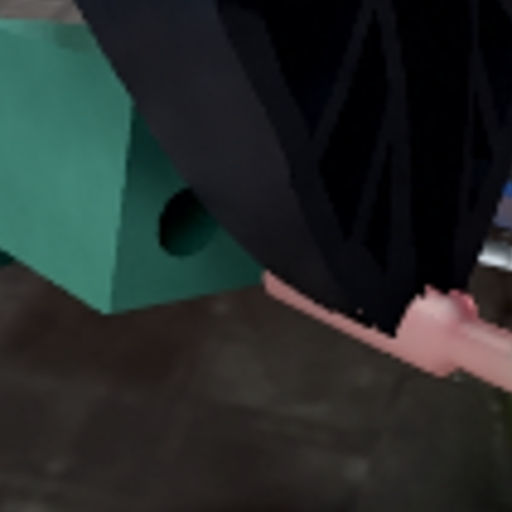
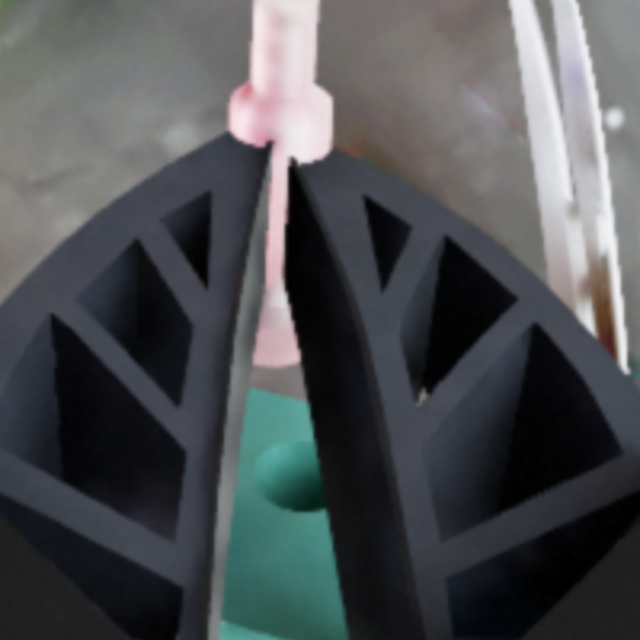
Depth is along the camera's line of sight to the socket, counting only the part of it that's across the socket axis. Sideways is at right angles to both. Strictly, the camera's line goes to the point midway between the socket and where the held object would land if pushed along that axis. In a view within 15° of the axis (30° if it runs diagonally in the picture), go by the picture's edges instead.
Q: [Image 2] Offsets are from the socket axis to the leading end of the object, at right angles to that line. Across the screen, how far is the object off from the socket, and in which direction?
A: 4.6 mm to the left

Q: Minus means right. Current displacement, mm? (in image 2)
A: 4.6 mm

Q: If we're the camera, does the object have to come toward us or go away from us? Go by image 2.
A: toward us
